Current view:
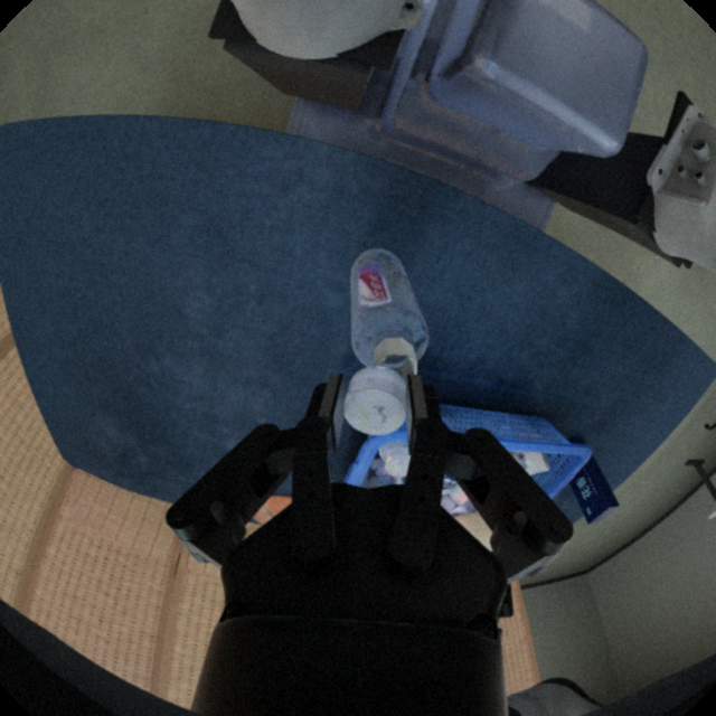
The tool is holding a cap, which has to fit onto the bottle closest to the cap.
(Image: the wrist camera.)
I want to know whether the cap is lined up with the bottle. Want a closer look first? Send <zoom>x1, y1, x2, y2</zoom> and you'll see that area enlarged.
<zoom>310, 310, 450, 450</zoom>
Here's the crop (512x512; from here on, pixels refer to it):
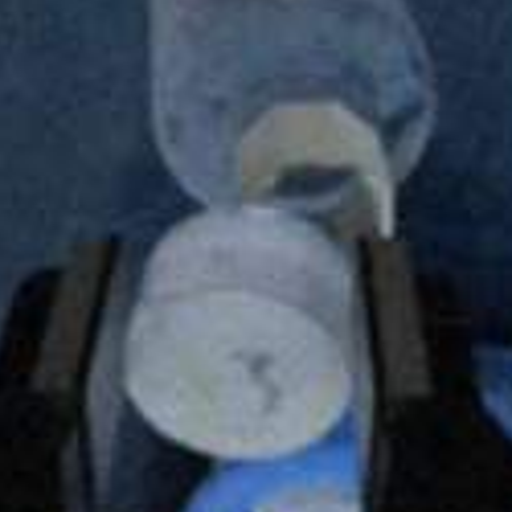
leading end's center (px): (250, 290)
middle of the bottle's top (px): (316, 224)
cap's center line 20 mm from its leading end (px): (236, 375)
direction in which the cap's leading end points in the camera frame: [0.15, -0.52, 0.84]
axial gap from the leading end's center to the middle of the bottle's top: 17.4 mm
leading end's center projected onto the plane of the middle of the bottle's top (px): (242, 221)
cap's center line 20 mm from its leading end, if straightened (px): (261, 382)
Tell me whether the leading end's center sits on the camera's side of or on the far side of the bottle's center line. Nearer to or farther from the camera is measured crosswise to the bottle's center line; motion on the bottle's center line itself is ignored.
camera's side
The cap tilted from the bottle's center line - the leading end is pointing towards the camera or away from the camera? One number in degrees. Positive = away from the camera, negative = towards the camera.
+6
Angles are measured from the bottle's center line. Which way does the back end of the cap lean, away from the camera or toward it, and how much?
Toward the camera, 6 degrees.
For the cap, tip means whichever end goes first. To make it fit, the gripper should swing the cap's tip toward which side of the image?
Left
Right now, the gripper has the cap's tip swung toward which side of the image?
Right
